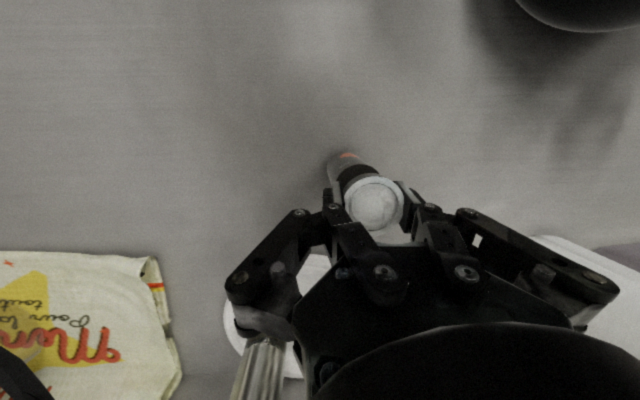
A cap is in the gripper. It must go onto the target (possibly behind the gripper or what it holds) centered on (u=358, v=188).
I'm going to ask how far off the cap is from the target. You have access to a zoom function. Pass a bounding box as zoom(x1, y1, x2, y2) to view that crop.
zoom(320, 140, 430, 250)
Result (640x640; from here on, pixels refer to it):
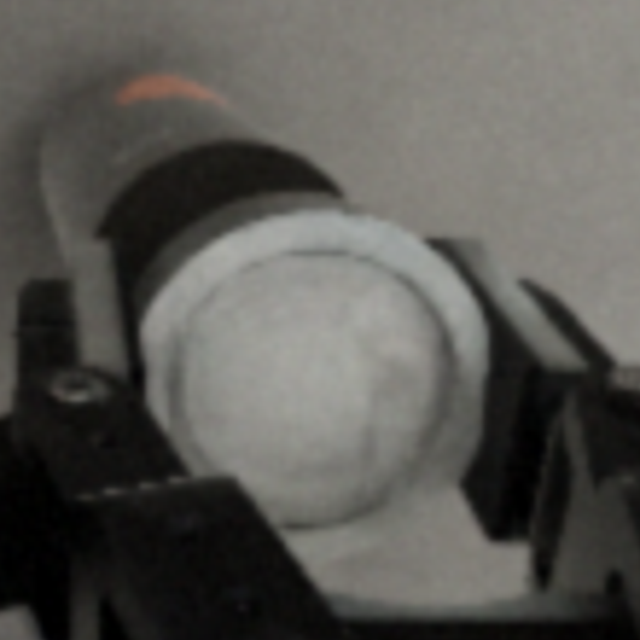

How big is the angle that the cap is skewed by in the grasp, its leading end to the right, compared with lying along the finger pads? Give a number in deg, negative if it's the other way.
1

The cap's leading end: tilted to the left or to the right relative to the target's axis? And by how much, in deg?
3° right

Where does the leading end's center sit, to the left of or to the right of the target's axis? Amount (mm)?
1.3 mm right
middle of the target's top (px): (225, 284)
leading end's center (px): (286, 360)
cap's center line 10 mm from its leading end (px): (303, 386)
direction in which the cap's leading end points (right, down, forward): [0.02, -0.27, 0.96]
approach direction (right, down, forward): [-0.04, -0.32, 0.95]
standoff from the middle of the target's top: 29.4 mm
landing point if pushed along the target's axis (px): (234, 291)
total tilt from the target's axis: 4°
